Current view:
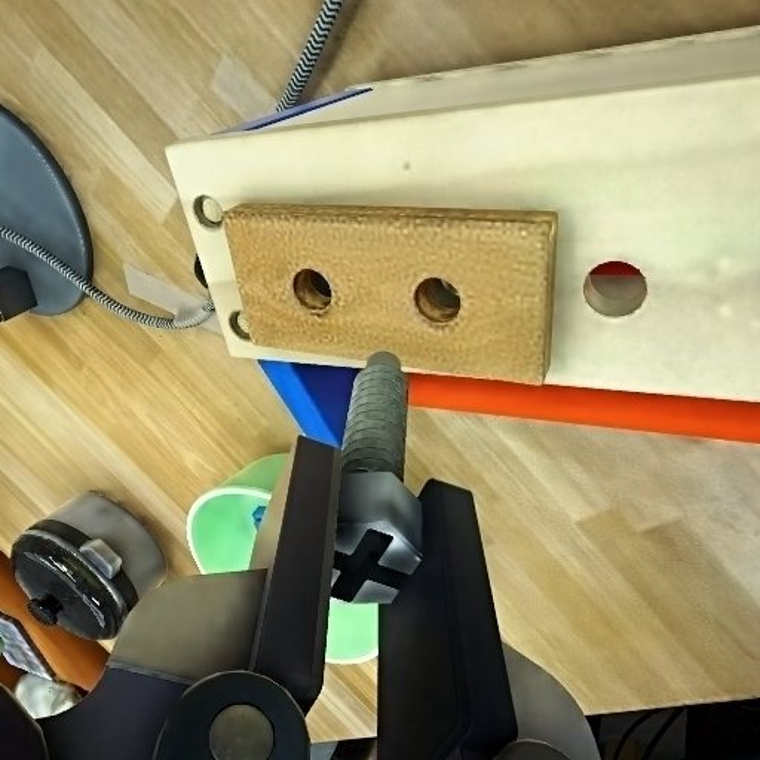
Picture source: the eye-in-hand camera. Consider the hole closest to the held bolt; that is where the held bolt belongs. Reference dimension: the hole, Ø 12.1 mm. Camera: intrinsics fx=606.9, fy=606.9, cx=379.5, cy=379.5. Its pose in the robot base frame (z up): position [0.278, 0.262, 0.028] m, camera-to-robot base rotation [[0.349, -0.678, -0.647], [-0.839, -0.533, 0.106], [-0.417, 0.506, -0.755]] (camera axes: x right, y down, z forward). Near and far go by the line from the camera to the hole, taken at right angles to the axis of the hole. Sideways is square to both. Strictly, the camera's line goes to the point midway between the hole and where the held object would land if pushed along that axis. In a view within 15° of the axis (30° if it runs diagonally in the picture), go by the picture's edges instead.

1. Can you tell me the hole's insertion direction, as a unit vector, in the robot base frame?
[0.00, 0.00, -1.00]

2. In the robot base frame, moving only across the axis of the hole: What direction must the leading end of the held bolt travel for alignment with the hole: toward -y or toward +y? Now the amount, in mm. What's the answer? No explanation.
0 mm

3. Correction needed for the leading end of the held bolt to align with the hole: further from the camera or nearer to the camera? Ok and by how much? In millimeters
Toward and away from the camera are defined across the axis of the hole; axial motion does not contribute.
1 mm further

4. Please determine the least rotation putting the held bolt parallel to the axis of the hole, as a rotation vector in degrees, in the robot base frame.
[-19, -7, 0]

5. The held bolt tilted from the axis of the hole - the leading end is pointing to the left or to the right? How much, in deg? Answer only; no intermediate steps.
18 deg left
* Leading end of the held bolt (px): x=384, y=364
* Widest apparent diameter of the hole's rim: 49 px
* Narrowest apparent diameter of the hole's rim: 41 px
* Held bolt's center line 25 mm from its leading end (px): x=374, y=443
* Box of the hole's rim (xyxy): [414, 278, 460, 323]
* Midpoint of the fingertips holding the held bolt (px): x=361, y=510
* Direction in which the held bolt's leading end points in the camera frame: [0.07, -0.57, 0.82]
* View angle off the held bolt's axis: 34 deg
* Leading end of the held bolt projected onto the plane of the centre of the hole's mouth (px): x=438, y=300
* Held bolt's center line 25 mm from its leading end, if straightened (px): x=325, y=433
